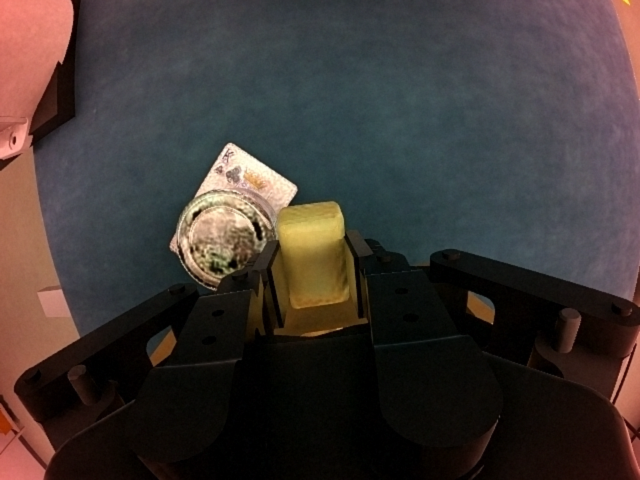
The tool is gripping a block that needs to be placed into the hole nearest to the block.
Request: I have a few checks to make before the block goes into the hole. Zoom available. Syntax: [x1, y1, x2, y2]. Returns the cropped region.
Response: [230, 160, 450, 380]
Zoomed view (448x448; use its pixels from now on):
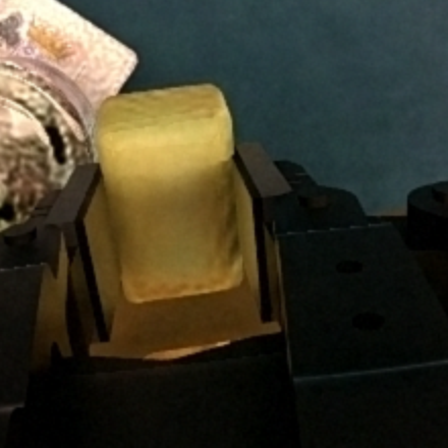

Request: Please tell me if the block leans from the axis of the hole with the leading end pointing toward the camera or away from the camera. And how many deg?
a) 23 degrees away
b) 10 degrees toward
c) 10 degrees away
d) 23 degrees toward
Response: c

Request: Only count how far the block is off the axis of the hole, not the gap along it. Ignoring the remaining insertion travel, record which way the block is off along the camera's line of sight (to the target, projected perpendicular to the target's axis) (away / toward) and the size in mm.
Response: Away, 11.8 mm
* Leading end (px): (185, 281)
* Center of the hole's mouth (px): (200, 368)
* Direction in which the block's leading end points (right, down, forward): [0.12, 0.91, 0.39]
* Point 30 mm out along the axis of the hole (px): (180, 243)
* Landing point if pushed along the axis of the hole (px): (194, 341)
